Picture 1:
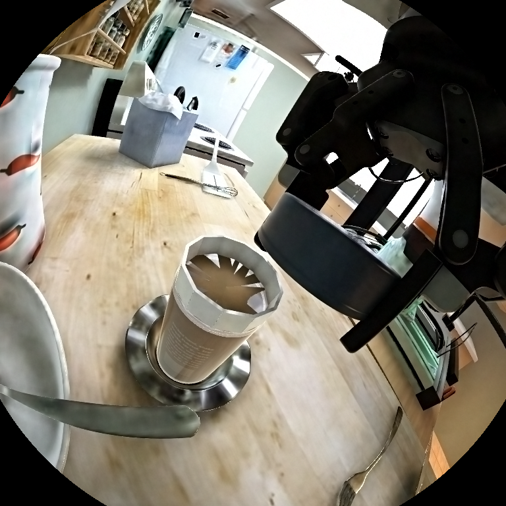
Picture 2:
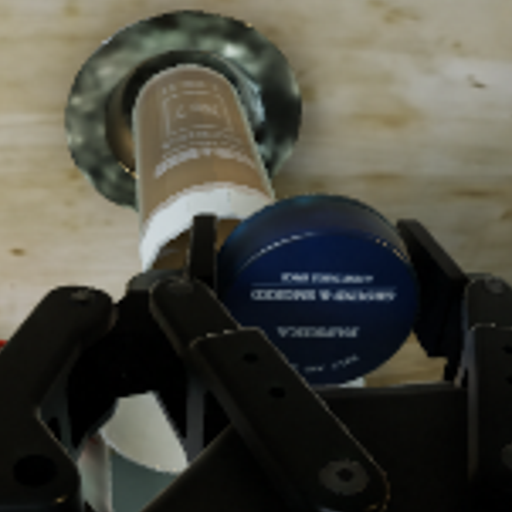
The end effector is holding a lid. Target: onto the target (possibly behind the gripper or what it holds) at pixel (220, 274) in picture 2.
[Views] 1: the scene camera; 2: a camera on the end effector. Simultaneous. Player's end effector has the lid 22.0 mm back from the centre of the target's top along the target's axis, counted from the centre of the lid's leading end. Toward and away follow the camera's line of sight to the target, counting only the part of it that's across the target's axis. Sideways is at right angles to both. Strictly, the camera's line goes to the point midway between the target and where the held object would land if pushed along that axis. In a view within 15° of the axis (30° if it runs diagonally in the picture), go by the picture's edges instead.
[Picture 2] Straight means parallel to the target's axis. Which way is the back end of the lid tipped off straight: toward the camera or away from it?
The back end is tipped toward the camera.
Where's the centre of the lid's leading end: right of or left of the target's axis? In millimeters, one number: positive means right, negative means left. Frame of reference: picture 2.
+23.5
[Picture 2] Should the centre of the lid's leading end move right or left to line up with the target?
left
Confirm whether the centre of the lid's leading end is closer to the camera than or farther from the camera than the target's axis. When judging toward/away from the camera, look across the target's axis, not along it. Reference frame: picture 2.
closer
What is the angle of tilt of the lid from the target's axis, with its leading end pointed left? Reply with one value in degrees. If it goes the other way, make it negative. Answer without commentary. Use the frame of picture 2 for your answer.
-5
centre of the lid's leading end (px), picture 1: [319, 268]
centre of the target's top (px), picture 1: [236, 269]
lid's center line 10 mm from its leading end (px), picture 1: [336, 246]
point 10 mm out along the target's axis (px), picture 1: [246, 252]
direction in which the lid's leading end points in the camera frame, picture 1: [-0.49, 0.79, 0.36]
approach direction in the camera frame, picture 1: [-0.46, 0.72, 0.53]
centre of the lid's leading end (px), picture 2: [310, 280]
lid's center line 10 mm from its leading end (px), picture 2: [316, 304]
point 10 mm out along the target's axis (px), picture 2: [225, 298]
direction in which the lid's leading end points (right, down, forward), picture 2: [-0.02, -0.47, 0.88]
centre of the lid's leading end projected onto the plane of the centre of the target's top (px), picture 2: [291, 228]
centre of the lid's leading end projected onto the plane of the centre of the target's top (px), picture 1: [286, 304]
